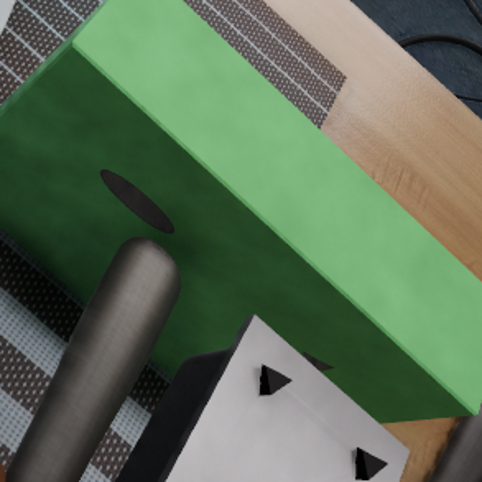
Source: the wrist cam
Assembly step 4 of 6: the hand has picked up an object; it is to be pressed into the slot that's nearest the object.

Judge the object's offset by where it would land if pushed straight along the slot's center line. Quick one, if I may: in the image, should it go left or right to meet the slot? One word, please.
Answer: left
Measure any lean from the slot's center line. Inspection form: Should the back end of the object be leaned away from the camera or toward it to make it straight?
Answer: The back end should be leaned 10° away from the camera.
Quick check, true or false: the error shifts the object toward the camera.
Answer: False
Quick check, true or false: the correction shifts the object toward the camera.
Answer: True
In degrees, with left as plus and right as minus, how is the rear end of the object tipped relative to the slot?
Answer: -2°
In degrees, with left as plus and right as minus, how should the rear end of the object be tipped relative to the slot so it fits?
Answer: +2°
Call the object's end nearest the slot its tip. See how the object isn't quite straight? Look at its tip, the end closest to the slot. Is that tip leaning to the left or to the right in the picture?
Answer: Left
